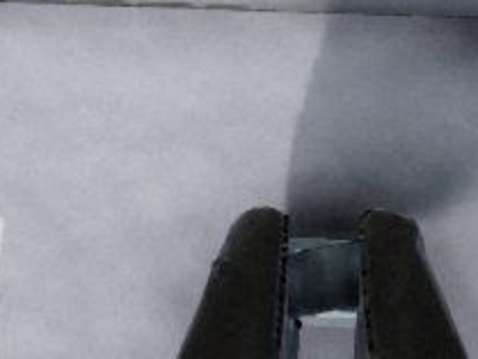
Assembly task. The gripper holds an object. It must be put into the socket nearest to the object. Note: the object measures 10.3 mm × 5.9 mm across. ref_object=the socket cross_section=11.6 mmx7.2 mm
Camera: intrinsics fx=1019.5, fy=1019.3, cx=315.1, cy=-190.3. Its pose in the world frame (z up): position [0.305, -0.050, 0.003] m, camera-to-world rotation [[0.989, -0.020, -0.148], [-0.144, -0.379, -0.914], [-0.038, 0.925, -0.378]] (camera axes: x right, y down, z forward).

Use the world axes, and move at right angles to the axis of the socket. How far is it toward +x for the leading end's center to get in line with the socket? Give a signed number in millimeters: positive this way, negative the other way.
-1.7
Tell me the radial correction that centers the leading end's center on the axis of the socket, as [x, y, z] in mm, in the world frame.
[-1.7, 0.3, -0.1]
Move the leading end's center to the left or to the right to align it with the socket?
left
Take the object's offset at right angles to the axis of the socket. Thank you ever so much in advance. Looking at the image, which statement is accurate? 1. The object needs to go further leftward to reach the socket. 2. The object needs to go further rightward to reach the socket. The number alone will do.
1
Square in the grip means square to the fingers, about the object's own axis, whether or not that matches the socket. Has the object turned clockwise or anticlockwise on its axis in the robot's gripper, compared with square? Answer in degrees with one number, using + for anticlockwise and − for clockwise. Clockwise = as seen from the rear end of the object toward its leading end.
+11
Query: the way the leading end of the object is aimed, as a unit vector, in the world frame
[-0.15, -0.99, 0.00]
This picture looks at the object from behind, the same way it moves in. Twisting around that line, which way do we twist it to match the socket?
Clockwise.
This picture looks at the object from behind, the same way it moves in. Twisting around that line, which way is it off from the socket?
Counterclockwise.
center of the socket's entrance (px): (305, 276)
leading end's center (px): (323, 278)
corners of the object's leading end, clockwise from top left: (268, 255), (367, 237), (378, 301), (277, 319)
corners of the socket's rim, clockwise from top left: (250, 236), (363, 240), (362, 318), (246, 314)
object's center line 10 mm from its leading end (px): (324, 282)
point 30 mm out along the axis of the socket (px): (302, 295)
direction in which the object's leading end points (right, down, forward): [-0.01, 0.38, 0.92]
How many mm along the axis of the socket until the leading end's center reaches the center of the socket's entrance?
Hard to tell from nearly end-on: probably 0 to 7 mm. A look from the side would settle it.
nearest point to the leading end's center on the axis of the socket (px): (305, 276)
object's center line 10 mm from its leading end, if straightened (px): (323, 283)
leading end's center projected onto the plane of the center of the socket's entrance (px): (323, 278)
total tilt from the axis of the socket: 0 degrees
